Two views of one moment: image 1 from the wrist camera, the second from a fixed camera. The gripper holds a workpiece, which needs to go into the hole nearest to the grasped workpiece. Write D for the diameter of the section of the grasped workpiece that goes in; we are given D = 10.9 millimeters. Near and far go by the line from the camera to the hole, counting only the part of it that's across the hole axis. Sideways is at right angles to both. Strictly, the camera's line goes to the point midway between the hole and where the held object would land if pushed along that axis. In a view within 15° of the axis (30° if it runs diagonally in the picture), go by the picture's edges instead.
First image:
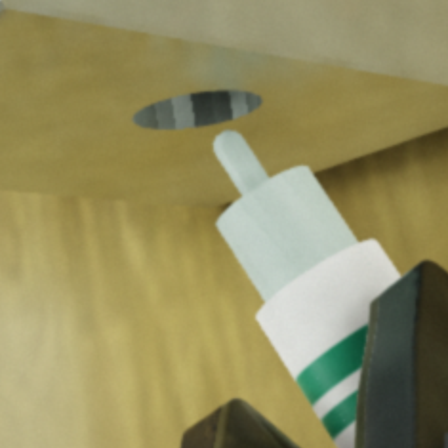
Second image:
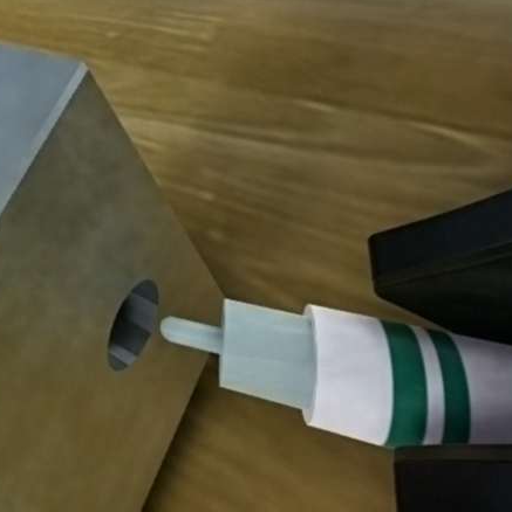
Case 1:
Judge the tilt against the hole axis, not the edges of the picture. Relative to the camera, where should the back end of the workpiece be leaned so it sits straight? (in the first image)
Away from the camera

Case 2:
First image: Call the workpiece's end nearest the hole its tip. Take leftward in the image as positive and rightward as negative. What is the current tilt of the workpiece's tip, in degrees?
23°

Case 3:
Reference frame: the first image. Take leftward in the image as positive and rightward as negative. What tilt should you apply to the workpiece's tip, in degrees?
-23°

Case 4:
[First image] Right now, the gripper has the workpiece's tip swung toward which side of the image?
Left

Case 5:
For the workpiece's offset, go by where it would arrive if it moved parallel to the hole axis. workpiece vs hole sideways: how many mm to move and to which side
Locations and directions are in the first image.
2.0 mm, left

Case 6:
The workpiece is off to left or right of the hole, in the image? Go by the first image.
Right

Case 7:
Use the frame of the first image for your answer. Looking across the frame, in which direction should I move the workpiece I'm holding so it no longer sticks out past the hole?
To the left.
